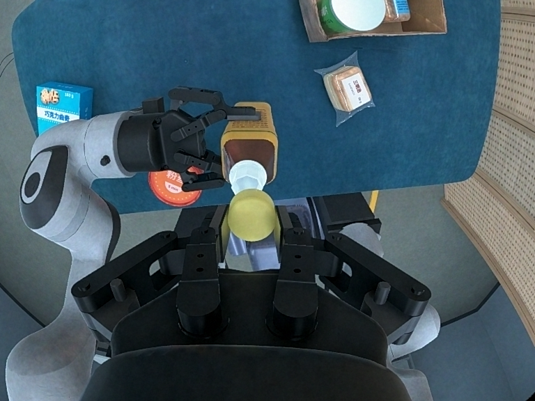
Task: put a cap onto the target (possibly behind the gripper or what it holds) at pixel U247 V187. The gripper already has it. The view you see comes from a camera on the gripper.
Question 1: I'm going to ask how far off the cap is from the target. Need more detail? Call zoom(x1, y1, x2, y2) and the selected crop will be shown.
zoom(190, 150, 310, 270)
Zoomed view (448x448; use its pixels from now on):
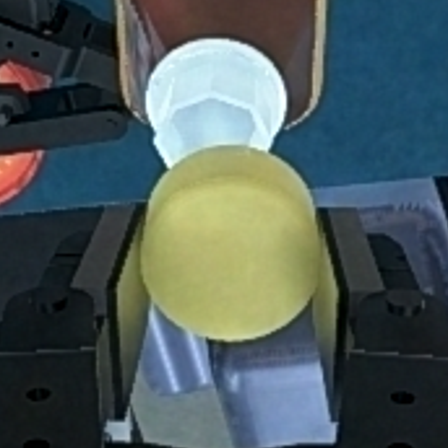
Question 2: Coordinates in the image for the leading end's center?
[230, 224]
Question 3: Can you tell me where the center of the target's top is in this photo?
[213, 141]
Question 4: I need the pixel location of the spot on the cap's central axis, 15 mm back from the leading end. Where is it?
[230, 259]
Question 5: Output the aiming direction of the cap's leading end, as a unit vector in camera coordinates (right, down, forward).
[-0.06, -0.36, 0.93]
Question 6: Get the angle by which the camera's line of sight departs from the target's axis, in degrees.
32.4°
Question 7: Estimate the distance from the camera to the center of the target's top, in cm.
19.8 cm
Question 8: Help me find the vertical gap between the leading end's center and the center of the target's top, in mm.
36 mm
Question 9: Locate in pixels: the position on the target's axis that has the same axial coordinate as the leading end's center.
[205, 244]
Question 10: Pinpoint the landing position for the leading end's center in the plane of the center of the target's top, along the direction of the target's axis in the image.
[234, 123]
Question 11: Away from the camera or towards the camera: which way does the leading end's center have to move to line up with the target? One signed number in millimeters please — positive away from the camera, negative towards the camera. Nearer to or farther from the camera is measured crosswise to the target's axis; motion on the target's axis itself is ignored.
5
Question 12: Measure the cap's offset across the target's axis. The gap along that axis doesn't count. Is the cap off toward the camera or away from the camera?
toward the camera
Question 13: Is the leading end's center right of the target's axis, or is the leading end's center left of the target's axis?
right
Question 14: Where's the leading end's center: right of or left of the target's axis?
right
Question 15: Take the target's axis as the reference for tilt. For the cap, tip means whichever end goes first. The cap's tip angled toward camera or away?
away
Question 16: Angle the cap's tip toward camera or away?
toward
